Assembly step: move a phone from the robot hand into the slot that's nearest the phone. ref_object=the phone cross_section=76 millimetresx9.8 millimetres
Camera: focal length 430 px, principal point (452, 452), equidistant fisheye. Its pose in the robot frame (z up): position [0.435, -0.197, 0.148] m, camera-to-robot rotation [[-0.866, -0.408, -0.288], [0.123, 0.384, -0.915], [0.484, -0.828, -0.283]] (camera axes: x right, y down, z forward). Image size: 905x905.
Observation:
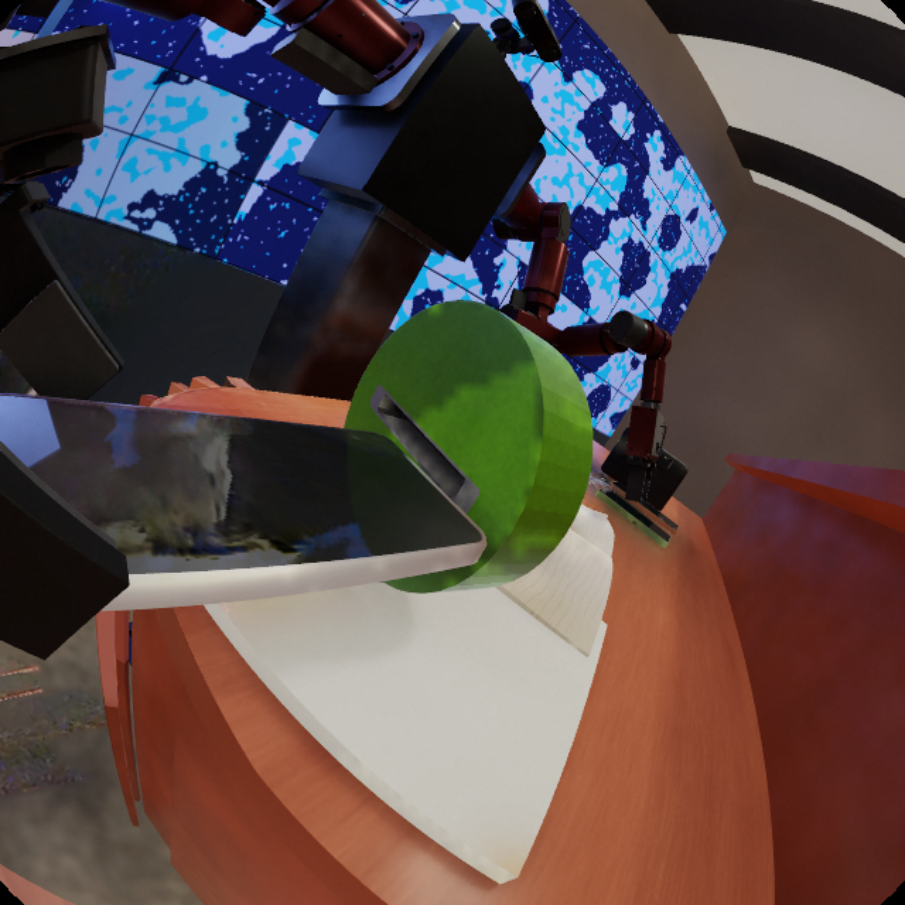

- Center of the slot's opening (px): (414, 439)
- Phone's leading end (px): (429, 490)
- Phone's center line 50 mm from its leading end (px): (317, 490)
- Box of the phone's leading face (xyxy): [382, 436, 490, 556]
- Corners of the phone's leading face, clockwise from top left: (390, 436), (490, 537), (478, 556), (382, 454)
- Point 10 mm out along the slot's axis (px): (397, 435)
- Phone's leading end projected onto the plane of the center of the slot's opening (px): (445, 493)
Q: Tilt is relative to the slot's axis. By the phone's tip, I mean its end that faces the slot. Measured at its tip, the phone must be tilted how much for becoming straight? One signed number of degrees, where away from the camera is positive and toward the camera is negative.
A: -3°
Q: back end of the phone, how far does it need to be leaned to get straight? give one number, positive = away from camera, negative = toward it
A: +3°
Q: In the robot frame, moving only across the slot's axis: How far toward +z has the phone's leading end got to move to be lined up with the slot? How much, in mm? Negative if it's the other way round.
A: 5.9
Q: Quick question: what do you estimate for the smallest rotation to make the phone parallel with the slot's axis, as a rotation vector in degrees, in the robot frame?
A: [2, -4, -6]
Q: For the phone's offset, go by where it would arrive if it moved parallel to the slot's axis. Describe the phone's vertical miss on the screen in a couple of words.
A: Too far down
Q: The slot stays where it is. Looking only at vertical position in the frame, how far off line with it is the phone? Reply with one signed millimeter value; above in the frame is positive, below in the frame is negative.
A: -19.7 mm
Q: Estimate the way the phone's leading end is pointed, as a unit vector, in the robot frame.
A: [-0.82, -0.56, 0.07]
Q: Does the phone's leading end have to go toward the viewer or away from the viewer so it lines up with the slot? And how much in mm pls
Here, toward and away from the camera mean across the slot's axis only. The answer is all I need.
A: Away, 26.6 mm
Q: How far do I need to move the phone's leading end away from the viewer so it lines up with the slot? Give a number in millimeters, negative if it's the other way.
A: 26.6
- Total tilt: 7°
